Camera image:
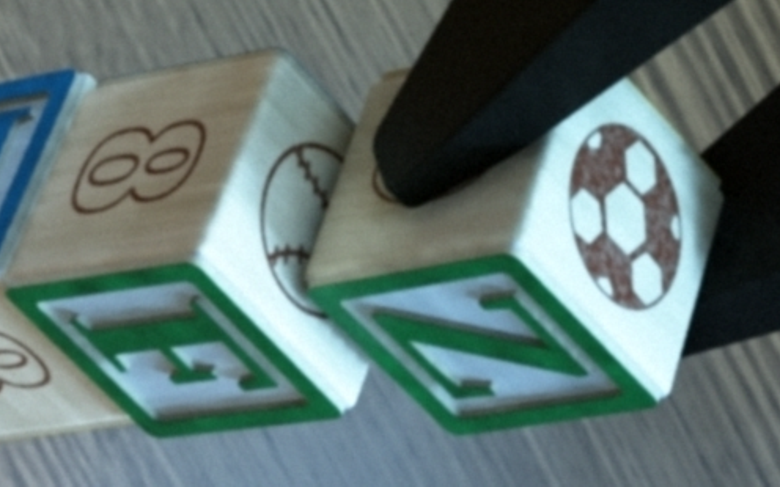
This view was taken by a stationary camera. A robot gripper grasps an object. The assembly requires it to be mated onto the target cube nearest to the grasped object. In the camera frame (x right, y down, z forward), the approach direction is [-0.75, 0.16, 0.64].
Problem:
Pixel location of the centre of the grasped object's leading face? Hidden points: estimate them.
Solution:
(411, 256)
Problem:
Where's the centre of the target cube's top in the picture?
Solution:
(319, 230)
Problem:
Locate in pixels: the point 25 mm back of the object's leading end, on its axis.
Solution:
(591, 223)
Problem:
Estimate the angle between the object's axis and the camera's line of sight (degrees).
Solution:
52 degrees
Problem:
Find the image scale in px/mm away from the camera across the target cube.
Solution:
5.9
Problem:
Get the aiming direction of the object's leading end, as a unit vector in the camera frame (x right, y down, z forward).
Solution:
[-0.75, 0.18, 0.63]
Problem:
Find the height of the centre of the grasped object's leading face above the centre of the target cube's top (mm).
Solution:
0.9 mm
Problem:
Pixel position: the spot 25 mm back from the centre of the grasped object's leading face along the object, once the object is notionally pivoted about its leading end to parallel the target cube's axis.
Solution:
(591, 227)
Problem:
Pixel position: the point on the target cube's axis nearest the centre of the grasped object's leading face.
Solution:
(325, 229)
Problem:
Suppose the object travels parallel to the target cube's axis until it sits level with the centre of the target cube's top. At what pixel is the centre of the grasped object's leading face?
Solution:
(404, 257)
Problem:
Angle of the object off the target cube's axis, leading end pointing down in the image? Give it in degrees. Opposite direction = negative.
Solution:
1
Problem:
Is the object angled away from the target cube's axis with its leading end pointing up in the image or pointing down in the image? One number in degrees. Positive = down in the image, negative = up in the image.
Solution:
1
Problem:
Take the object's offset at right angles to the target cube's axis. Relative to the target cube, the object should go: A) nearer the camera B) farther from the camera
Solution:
A
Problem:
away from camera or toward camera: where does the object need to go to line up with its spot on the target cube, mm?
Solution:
toward camera, 14.0 mm
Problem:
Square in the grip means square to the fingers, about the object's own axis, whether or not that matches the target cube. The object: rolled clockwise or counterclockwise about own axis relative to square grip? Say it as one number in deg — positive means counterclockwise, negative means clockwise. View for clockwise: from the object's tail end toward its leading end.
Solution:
0
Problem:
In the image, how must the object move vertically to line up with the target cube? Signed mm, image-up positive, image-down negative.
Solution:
+4.4 mm
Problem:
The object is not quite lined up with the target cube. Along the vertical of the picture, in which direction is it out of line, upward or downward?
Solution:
Downward
